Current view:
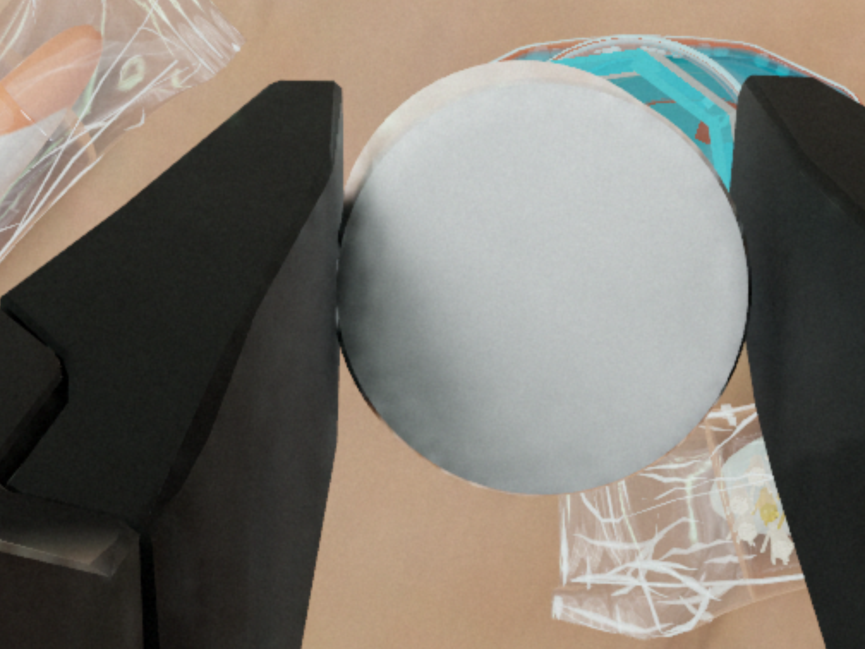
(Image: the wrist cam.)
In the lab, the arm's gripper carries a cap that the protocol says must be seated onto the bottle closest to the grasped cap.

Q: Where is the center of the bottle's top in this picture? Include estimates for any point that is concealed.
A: (606, 184)
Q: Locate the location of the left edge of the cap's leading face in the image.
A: (335, 247)
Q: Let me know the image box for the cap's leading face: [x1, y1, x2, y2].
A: [335, 60, 708, 432]
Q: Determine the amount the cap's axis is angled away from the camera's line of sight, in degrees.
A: 7.8 deg
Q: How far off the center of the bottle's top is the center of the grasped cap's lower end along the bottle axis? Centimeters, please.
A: Can't tell exactly from nearly end-on: roughly 0.40 to 1.60 cm. A look from the side would help.
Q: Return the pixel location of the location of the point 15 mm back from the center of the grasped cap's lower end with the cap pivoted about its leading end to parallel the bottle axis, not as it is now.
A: (478, 269)
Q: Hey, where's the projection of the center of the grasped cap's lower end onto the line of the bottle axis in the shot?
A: (596, 189)
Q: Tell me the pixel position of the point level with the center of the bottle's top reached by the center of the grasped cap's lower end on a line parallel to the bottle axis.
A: (535, 239)
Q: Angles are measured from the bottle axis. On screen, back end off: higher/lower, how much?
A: Lower, 2.1°
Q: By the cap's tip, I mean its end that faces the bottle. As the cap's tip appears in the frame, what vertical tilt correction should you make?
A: Tip tilted down
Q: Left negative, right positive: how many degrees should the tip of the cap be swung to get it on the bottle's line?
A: 12.3°
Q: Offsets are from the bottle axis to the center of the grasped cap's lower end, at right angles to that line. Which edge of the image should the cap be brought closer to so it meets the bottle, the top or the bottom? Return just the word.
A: top
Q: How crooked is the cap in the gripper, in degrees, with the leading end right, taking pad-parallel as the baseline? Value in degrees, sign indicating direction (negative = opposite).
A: 0.4
